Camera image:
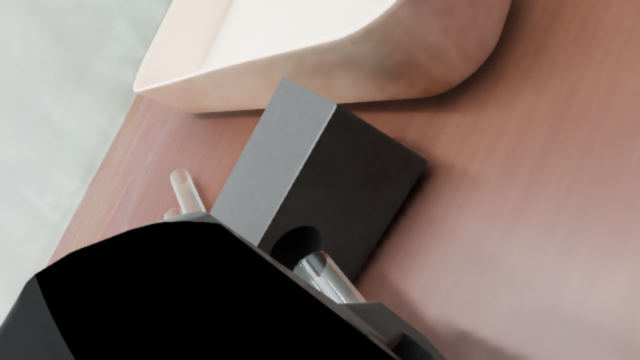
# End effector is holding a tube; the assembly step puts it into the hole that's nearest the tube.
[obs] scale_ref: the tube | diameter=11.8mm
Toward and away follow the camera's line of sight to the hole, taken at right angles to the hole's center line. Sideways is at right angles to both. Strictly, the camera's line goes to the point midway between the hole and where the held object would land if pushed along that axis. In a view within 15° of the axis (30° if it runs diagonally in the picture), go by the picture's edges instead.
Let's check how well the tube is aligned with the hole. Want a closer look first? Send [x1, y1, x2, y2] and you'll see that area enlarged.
[240, 190, 360, 310]
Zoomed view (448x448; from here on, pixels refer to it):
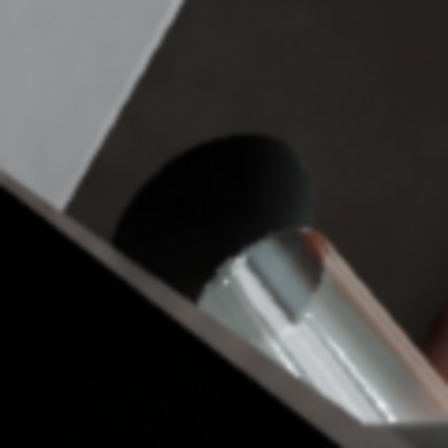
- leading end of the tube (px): x=262, y=290
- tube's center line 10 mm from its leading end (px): x=337, y=387
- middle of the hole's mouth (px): x=216, y=232
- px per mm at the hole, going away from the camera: 9.8
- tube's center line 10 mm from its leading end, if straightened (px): x=329, y=378

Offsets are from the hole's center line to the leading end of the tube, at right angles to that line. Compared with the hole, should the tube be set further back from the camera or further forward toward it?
Further forward

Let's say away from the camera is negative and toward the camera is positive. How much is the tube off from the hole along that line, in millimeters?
-5 mm

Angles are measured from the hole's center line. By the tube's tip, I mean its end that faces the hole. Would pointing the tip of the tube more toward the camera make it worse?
Yes
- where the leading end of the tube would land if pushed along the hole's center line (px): x=249, y=272
